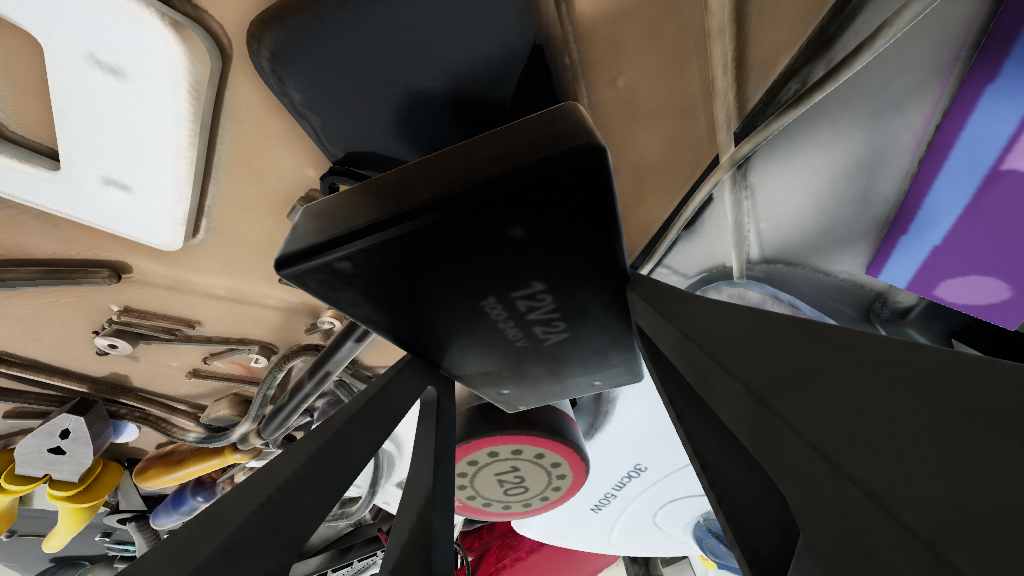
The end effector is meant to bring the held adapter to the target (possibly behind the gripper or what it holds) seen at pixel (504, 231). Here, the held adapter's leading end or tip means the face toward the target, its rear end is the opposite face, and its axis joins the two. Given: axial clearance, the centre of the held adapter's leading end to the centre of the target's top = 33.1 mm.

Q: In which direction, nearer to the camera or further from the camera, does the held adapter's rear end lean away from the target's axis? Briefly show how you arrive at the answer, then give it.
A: Leading end at (513, 287)
20 mm back along its center line: (522, 345)
If it were straight, that would be at (521, 338)
The difference has a component of 8.9 px further from the camera
At about 2.5 px/mm, that's 8.9 / 2.5 = 3.6 mm
Its rear end leans asin(3.6 / 20) = 10° that way, so its leading end points nearer to the camera
So: further
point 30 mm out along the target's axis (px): (511, 280)
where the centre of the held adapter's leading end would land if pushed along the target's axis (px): (505, 231)
